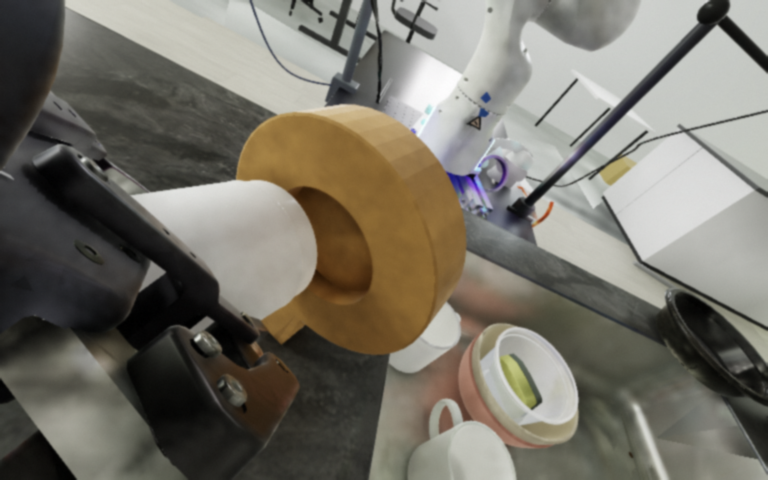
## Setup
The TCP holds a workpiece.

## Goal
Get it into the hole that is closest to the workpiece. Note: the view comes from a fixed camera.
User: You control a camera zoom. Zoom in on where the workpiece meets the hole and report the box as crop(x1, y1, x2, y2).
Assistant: crop(210, 130, 460, 380)
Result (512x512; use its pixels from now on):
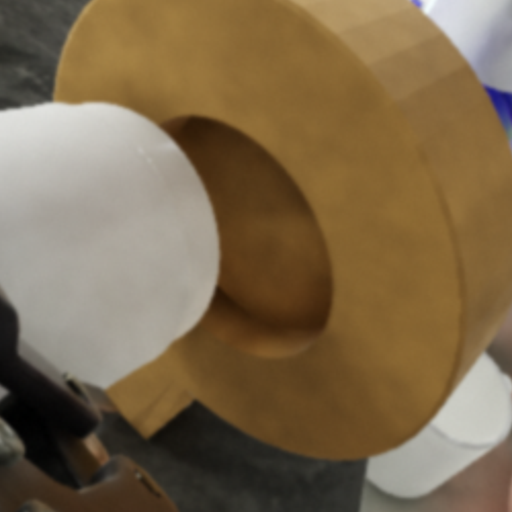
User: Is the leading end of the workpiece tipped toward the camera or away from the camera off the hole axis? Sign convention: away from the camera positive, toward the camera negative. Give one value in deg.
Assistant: 11
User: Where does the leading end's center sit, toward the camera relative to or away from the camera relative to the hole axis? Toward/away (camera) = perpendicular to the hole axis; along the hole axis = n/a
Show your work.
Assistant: Leading end at (124, 226), hole at (224, 244)
Gap along the axis ≈ 9.4 mm
Pushed straight in, it lands at (150, 212)
Its miss has a component of 47.3 px away from the camera
Scale that way ≈ 2.14 px/mm
Offset = 47.3 / 2.14 = 22.1 mm
So: away
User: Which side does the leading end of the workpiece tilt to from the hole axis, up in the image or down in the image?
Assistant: down
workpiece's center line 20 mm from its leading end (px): (64, 248)
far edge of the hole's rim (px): (159, 275)
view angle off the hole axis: 53°
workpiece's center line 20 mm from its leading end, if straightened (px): (61, 258)
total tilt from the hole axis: 12°
